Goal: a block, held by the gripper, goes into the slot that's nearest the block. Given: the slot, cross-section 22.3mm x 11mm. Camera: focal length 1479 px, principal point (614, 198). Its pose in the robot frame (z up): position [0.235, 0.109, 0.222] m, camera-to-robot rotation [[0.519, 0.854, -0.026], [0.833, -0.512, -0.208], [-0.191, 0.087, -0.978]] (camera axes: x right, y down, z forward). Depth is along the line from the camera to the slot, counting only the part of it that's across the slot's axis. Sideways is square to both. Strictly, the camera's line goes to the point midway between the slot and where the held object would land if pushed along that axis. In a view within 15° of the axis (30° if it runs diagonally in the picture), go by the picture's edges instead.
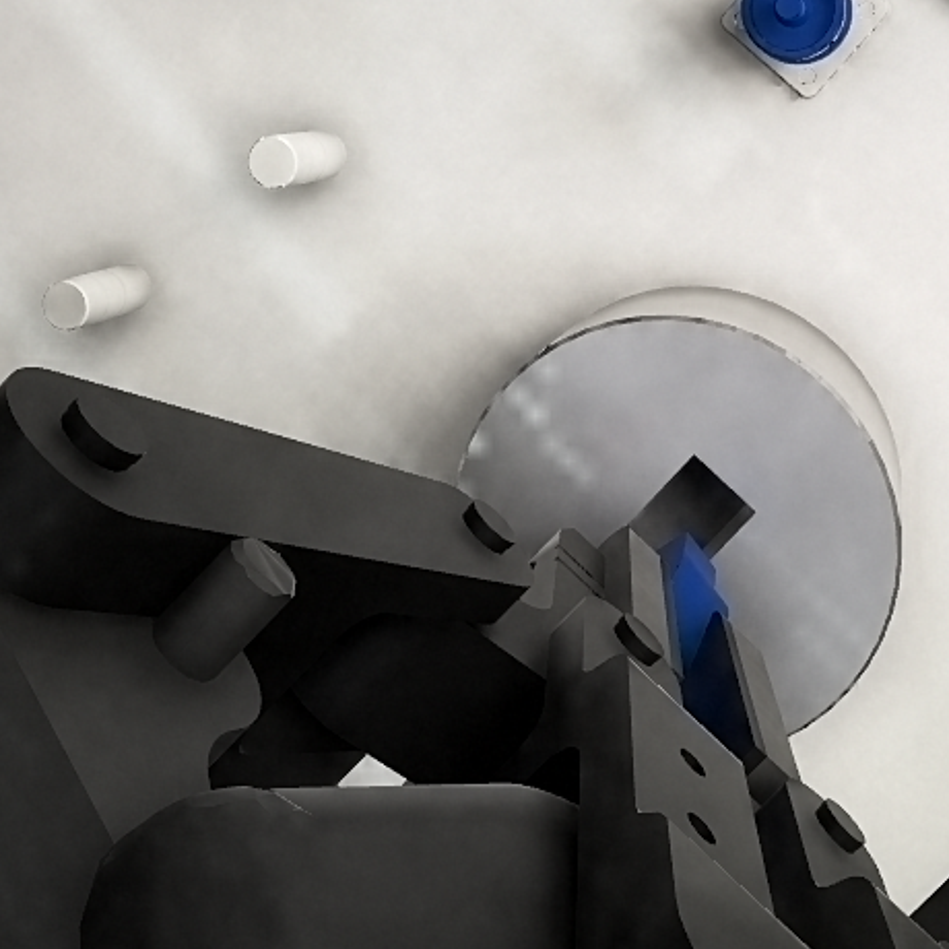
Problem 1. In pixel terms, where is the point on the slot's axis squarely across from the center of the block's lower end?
(663, 553)
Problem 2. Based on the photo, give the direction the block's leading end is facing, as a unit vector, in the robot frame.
[-0.14, -0.01, -0.99]
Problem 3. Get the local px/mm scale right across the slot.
7.6
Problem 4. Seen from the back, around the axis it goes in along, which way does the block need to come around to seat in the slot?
Counterclockwise
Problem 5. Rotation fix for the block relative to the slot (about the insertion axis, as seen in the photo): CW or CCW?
CCW
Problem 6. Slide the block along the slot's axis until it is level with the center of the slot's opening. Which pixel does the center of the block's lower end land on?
(651, 573)
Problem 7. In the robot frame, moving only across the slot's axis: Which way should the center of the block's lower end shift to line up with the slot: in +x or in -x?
-x
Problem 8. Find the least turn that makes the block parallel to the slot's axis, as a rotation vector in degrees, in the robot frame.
[1, -8, 0]
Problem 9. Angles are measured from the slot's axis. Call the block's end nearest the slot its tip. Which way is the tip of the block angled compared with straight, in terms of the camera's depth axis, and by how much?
Toward the camera, 4°
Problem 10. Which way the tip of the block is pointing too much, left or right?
It points too much to the left.
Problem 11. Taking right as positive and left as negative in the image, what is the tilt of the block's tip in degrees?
-7°
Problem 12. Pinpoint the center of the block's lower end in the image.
(645, 586)
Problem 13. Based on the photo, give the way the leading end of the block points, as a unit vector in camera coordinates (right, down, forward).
[0.10, -0.20, 0.97]
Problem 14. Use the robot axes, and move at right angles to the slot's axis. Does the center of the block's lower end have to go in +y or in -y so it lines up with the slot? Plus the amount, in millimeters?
+y, 4.3 mm
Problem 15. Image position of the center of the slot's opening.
(669, 541)
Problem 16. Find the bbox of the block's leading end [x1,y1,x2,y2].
[575, 530, 716, 640]
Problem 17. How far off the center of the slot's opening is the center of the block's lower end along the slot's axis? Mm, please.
4.9 mm
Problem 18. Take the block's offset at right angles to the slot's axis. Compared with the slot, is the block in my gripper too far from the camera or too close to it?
It's too far from the camera.
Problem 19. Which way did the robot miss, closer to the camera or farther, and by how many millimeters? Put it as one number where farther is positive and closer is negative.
+5.0 mm
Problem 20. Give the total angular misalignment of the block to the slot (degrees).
8°
